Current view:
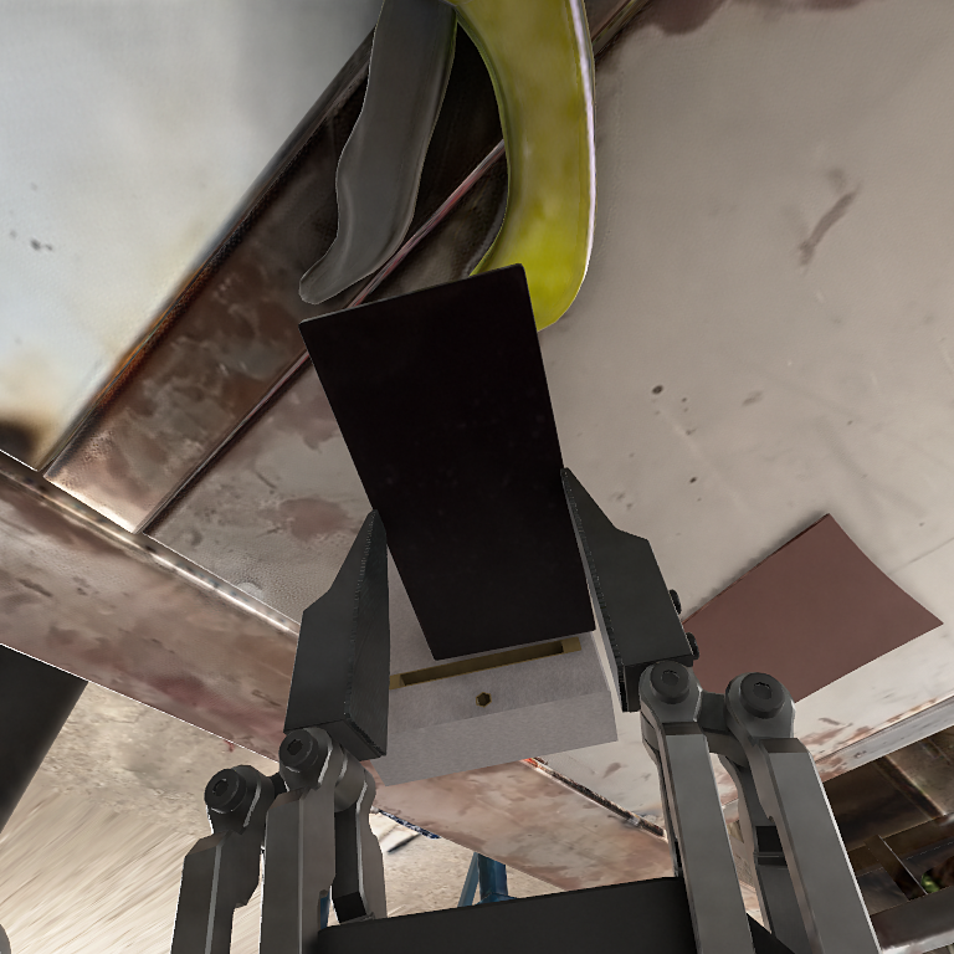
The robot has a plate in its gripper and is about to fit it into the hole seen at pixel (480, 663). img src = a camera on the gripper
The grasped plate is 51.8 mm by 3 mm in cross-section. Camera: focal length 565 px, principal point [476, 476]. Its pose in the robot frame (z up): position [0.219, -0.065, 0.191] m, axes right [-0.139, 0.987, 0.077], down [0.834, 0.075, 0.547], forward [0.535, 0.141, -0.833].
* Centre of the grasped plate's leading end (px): [514, 643]
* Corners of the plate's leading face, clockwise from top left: [434, 655], [594, 624], [596, 631], [434, 662]
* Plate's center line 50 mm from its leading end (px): [475, 514]
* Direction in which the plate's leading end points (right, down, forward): [0.24, 0.84, 0.49]
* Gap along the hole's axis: 4.8 mm
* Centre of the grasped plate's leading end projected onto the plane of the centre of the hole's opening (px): [516, 653]

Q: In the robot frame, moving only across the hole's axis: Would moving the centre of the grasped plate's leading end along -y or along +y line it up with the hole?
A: -y

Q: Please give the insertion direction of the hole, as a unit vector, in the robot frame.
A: [0.93, 0.35, 0.00]

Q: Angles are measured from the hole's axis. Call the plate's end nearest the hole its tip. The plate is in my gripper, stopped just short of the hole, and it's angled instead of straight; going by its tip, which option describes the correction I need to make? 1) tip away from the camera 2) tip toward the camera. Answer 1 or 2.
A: 1

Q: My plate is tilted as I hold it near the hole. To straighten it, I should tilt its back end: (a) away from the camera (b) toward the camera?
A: b

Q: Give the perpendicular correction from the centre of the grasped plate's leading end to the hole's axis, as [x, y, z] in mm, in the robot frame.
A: [4.3, -11.3, 1.1]

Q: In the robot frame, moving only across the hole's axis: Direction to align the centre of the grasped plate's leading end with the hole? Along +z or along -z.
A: +z

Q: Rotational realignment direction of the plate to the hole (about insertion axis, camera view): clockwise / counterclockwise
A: counterclockwise

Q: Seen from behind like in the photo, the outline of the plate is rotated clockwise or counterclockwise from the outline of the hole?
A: clockwise
